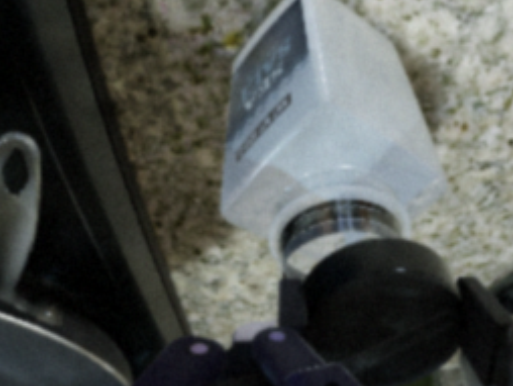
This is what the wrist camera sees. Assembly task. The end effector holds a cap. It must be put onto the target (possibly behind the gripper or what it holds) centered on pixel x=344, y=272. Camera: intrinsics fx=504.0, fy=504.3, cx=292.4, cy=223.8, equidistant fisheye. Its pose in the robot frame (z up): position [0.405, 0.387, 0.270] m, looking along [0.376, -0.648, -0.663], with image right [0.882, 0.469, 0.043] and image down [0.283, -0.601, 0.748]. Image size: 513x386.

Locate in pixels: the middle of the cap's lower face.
[377, 299]
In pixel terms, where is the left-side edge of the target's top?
[279, 281]
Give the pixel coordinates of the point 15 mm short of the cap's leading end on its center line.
[383, 331]
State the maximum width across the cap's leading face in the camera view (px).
158 px
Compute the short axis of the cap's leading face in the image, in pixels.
112 px
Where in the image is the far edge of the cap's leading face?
[383, 349]
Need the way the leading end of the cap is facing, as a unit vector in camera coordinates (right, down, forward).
[-0.01, -0.58, 0.82]
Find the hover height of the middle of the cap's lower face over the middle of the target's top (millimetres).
16 mm
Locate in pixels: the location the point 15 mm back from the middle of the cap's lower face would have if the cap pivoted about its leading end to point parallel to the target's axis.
[383, 337]
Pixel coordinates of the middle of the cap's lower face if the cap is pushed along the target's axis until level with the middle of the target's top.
[371, 263]
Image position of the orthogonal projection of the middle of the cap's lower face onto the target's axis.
[349, 307]
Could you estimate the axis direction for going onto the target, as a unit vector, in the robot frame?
[0.00, 0.00, -1.00]
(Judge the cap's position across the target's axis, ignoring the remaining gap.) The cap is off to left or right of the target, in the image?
Right
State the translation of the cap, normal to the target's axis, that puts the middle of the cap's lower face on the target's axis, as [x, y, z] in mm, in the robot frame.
[-6.2, -8.4, 0.0]
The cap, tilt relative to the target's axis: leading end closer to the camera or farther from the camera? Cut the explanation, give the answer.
farther
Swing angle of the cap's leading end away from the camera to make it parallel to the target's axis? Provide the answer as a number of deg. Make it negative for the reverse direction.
-13.2
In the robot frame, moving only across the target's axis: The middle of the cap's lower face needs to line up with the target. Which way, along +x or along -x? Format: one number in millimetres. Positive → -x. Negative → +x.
6
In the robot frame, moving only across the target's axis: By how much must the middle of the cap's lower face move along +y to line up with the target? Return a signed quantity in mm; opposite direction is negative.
-8
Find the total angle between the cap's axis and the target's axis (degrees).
13.2 degrees
